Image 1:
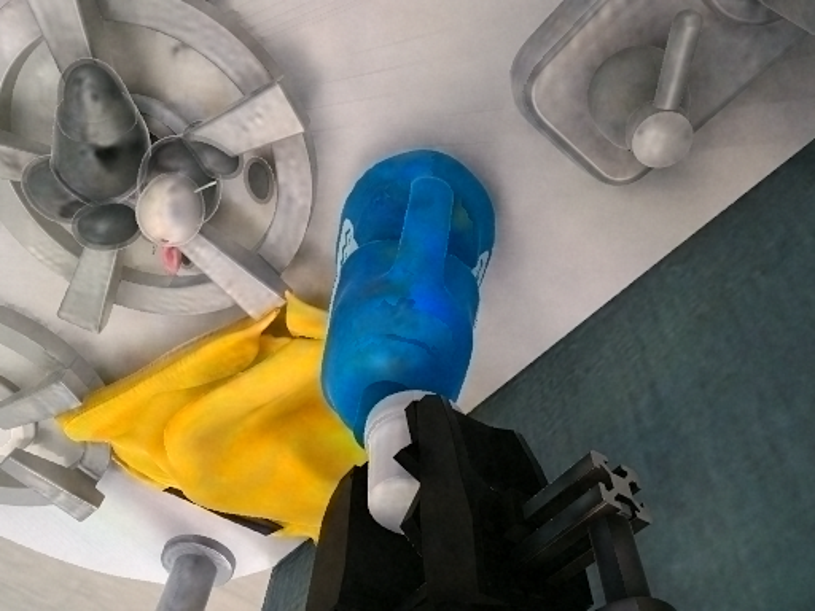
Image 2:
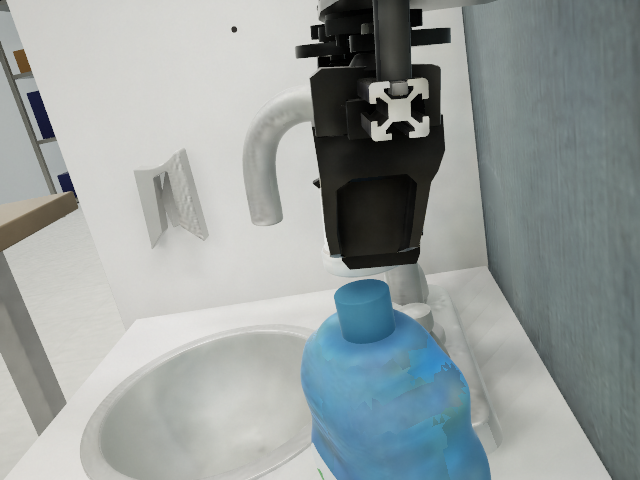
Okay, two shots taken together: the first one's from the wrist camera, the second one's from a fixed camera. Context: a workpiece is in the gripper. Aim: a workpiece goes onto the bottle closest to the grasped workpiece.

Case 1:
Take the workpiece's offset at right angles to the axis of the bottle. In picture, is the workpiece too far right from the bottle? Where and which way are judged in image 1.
Yes
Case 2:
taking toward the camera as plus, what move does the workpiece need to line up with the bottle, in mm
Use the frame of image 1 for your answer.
-8 mm
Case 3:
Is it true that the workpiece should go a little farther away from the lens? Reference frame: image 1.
Yes
